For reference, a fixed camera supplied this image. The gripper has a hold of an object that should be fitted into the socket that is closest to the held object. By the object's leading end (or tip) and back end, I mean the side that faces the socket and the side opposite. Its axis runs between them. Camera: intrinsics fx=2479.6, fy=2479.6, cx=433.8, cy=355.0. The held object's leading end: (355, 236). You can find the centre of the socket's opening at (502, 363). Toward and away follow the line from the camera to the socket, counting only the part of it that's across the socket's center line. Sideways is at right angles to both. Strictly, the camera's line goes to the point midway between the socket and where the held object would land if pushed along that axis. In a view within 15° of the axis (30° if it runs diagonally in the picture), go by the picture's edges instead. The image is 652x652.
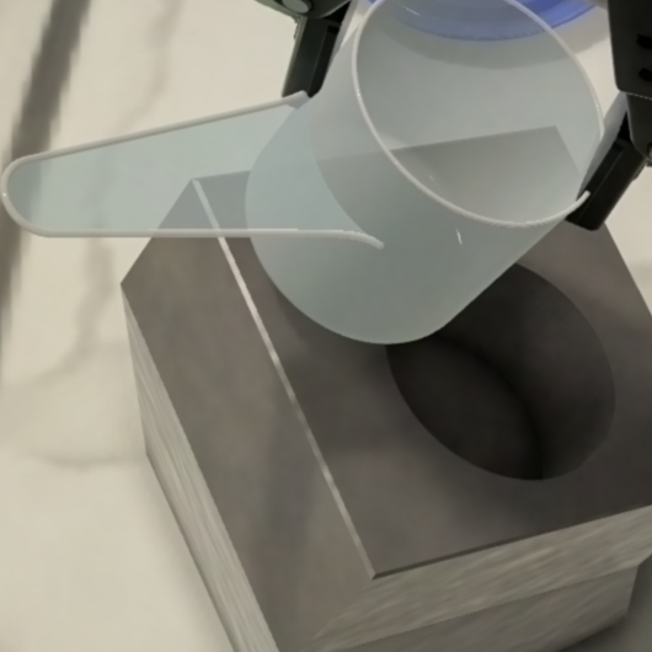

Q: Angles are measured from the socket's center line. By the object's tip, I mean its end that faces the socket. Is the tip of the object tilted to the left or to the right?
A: The tip is tilted to the left.

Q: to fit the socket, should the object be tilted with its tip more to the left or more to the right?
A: right

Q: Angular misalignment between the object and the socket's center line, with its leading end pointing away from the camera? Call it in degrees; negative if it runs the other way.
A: 2

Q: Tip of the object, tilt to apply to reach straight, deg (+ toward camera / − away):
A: 2°

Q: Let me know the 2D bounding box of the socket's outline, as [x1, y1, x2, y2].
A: [385, 253, 615, 479]

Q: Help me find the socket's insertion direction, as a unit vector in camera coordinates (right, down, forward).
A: [-0.44, 0.49, 0.75]

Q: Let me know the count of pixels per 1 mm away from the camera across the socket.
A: 4.1

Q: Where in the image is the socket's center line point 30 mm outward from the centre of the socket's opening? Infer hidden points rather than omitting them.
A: (581, 280)

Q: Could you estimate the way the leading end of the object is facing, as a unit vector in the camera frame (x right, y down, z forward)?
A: [-0.46, 0.44, 0.77]

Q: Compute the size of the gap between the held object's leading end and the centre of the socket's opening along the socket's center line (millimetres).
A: 8 mm

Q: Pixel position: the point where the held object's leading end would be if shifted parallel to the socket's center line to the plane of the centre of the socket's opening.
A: (337, 258)

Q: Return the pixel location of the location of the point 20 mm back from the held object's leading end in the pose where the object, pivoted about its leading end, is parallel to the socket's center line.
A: (403, 175)
